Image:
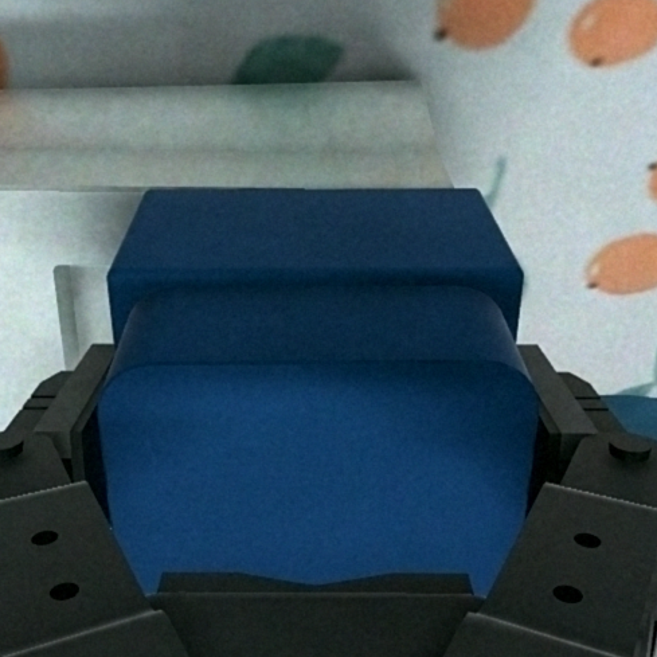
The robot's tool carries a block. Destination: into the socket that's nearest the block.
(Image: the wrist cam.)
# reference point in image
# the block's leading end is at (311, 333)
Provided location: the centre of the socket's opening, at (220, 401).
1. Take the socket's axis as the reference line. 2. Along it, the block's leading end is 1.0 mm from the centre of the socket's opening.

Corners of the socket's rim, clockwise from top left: (52, 264), (379, 268), (364, 519), (84, 517)
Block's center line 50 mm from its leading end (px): (316, 496)
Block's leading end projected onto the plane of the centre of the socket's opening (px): (311, 330)

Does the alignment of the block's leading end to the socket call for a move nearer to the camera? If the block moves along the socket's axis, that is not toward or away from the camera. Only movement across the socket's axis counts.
No

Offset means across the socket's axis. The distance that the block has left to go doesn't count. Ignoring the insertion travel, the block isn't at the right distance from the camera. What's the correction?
Move it farther from the camera.

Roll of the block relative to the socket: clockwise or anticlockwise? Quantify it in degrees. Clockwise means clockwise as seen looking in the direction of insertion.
Anticlockwise, 1.0°

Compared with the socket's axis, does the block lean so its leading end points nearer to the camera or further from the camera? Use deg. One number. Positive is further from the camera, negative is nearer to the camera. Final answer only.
+1.1

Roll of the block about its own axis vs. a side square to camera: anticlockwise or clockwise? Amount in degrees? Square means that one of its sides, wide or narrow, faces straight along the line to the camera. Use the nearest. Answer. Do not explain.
Clockwise, 1.5°

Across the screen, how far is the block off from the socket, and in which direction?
18.0 mm to the right

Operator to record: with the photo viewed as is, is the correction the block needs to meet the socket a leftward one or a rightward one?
Leftward
